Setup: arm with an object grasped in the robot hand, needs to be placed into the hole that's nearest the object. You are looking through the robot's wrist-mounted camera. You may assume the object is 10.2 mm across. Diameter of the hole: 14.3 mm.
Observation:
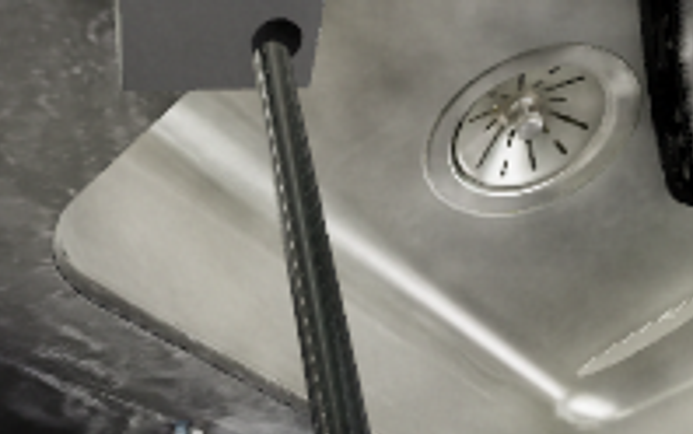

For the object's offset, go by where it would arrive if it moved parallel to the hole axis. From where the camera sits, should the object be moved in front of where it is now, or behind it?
in front

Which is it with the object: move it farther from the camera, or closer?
Move it closer to the camera, 2.2 mm.

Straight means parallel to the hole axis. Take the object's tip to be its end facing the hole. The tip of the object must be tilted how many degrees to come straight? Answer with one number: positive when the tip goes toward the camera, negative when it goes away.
+15°

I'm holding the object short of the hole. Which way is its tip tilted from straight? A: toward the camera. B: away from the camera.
B

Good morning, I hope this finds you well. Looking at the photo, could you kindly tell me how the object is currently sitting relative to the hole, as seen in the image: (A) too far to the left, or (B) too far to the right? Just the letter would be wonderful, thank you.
A

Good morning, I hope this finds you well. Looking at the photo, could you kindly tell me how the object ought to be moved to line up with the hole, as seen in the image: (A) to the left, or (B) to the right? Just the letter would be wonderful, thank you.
B

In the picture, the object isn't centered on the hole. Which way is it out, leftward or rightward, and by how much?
Leftward, 2.3 mm
